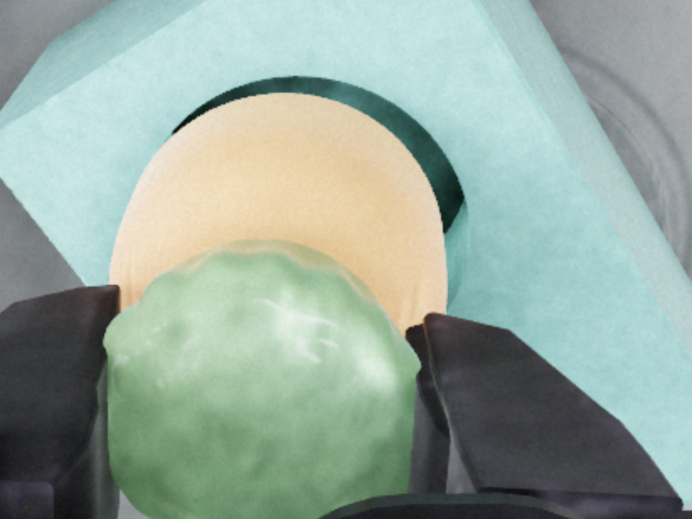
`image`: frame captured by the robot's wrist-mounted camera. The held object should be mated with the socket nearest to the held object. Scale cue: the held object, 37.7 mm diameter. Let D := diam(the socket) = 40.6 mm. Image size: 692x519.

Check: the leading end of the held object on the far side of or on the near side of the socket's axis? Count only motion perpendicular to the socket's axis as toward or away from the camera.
Near side

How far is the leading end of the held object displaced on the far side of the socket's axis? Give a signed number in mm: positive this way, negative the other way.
-0.9
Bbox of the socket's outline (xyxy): [139, 76, 469, 373]
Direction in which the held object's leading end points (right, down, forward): [0.09, -0.48, 0.87]
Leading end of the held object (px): (285, 243)

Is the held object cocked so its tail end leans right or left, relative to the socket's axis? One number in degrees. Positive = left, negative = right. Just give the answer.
-2

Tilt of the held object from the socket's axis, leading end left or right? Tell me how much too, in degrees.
Left, 2°
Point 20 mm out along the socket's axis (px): (285, 320)
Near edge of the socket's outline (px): (339, 80)
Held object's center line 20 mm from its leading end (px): (272, 324)
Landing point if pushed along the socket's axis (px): (290, 224)
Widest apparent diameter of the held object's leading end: 317 px
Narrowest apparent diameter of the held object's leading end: 284 px

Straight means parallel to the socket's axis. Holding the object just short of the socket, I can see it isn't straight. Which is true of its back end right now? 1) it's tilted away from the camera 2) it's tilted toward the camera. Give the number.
2
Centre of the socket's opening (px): (303, 234)
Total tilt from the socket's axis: 4°
